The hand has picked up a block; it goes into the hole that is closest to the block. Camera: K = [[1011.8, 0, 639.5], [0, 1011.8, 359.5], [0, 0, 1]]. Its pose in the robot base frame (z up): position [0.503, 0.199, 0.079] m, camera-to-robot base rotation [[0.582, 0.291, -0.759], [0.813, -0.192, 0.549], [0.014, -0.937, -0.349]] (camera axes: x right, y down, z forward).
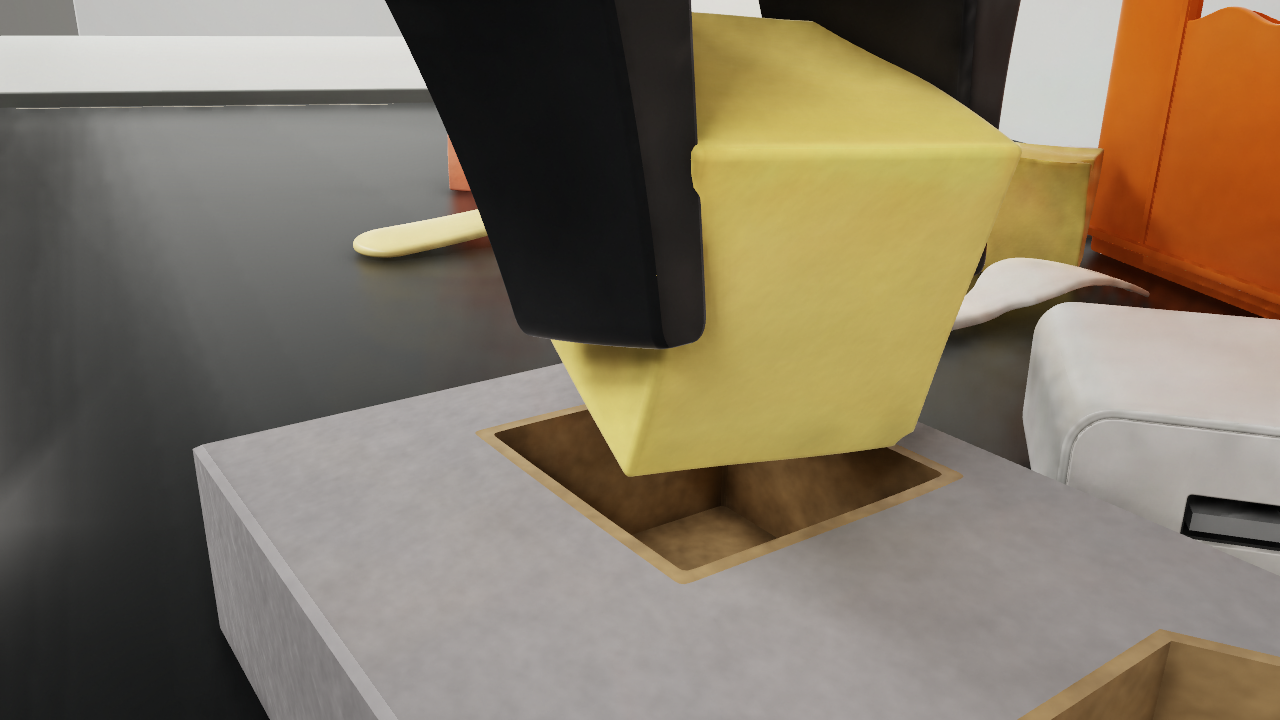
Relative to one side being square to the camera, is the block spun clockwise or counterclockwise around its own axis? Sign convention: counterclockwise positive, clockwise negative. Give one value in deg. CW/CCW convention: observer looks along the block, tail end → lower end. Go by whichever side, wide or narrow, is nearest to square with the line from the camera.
+34

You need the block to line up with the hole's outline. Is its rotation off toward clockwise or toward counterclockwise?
It's off toward clockwise.

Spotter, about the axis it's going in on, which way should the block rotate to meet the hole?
Counterclockwise

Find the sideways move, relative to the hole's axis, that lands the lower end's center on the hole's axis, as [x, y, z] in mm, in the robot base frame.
[0.1, 0.9, 0.0]

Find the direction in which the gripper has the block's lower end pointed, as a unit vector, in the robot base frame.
[-0.30, 0.00, -0.95]

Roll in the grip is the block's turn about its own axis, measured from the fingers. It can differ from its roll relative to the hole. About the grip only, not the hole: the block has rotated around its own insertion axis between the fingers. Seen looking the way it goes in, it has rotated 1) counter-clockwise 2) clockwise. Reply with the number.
2

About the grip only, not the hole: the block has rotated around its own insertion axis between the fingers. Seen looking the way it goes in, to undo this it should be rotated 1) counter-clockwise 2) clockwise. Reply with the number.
1

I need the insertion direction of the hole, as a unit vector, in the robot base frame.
[0.00, 0.00, -1.00]

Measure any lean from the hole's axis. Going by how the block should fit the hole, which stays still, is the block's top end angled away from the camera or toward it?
The top end is angled 14 degrees toward the camera.

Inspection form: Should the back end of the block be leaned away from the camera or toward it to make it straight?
The back end should be leaned 14° away from the camera.

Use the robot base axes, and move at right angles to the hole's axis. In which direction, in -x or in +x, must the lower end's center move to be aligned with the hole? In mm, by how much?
0.1 mm +x

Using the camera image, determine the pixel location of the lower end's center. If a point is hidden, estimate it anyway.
x=707, y=364

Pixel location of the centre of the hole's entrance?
x=710, y=453

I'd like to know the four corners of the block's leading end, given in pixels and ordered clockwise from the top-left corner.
x=521, y=289, x=766, y=278, x=910, y=446, x=624, y=485

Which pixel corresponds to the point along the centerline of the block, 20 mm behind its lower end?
x=750, y=211

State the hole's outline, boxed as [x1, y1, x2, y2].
[491, 372, 945, 576]

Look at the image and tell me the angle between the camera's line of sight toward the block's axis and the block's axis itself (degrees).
56

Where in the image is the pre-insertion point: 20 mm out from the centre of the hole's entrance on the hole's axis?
x=717, y=293

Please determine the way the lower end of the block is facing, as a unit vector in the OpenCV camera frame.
[-0.19, 0.80, 0.56]

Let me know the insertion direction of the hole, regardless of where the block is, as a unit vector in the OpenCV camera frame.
[-0.01, 0.94, 0.35]

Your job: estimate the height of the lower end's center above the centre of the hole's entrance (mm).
11.6

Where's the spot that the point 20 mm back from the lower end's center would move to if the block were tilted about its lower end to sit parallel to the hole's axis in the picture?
x=714, y=193
